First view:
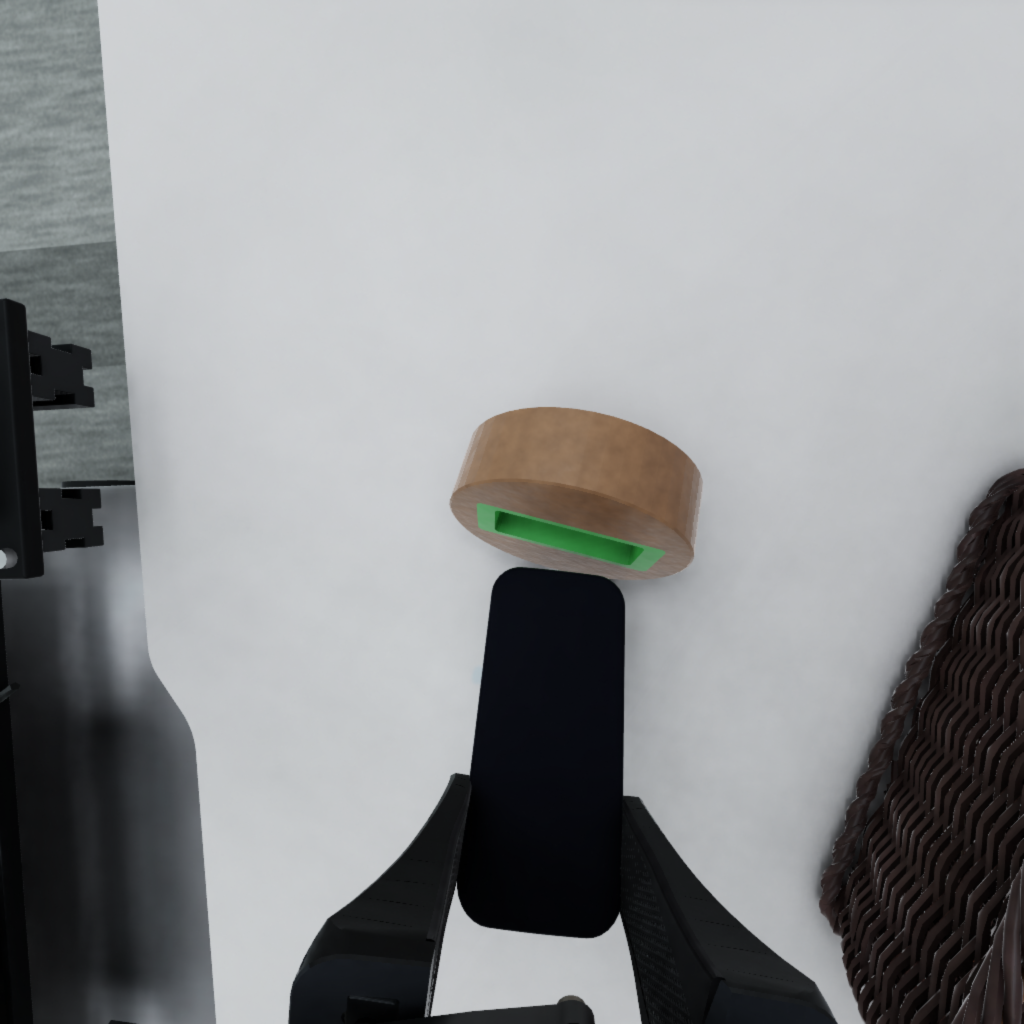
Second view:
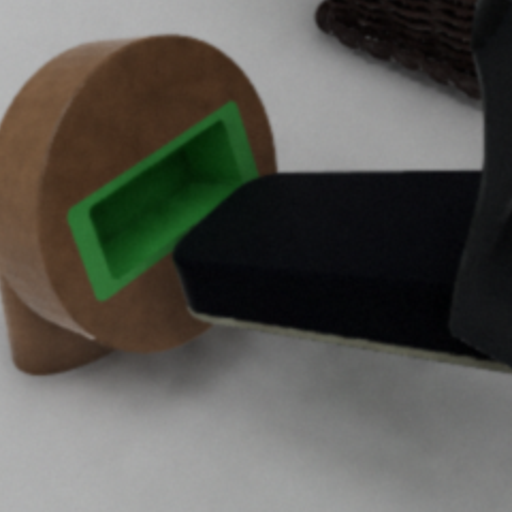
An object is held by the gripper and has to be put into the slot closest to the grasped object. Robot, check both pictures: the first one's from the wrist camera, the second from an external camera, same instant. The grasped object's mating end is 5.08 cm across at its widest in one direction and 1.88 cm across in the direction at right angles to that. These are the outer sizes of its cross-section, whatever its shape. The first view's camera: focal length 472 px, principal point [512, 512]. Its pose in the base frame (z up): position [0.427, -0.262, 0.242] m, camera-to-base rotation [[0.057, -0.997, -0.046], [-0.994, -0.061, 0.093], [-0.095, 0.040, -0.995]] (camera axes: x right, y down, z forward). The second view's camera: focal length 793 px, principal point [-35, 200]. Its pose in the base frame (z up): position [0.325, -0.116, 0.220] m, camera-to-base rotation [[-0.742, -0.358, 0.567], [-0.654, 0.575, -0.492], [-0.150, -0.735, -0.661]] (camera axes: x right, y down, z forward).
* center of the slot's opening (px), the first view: [565, 539]
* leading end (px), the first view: [557, 575]
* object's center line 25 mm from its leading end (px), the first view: [553, 639]
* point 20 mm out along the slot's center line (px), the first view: [553, 589]
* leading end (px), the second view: [214, 241]
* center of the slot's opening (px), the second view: [170, 197]
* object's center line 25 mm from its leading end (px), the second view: [297, 247]
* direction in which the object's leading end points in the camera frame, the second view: [-0.60, -0.02, 0.80]
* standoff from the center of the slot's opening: 10.7 mm
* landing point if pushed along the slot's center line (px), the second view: [186, 235]
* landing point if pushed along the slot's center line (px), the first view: [563, 550]

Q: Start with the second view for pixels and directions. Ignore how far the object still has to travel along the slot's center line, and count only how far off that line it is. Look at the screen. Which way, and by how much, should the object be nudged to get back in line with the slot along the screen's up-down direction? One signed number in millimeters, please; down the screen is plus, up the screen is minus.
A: -10.0 mm

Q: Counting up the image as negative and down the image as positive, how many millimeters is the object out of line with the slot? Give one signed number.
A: +10.0 mm

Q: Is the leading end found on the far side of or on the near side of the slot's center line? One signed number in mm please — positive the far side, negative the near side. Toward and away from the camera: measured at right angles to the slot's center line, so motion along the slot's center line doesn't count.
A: +9.2

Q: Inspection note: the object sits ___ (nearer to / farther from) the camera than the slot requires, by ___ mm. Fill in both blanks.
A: Farther from, 9.2 mm

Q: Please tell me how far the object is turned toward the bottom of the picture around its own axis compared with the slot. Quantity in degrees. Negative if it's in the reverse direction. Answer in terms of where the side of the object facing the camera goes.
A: -1

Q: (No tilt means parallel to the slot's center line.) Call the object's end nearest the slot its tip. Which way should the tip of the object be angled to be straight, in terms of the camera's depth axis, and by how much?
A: Away from the camera, 6°

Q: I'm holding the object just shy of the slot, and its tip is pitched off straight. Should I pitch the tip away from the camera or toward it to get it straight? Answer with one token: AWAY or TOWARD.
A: AWAY
